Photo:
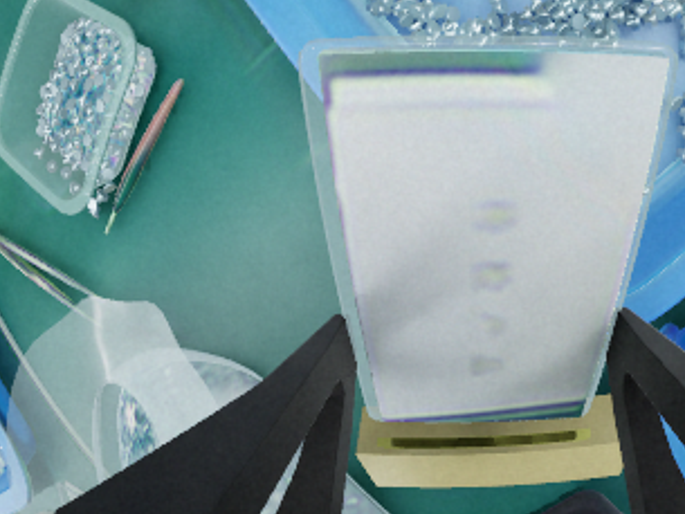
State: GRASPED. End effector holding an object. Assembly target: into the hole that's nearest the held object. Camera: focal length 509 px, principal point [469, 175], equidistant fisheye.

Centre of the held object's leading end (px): [479, 419]
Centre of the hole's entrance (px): [483, 441]
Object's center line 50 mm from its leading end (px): [484, 291]
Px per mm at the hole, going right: 3.1
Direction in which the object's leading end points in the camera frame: [-0.01, 0.85, 0.53]
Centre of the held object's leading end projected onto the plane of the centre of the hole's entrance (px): [485, 460]
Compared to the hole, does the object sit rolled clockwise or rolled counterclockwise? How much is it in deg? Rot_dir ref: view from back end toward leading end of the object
Counterclockwise, 1°
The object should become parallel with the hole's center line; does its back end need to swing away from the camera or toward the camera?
Toward
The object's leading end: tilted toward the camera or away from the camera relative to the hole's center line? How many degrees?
Toward, 2°
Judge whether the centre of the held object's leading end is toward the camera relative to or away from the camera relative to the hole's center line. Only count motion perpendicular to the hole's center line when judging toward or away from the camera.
Toward
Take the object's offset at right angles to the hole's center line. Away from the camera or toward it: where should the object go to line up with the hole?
Away from it
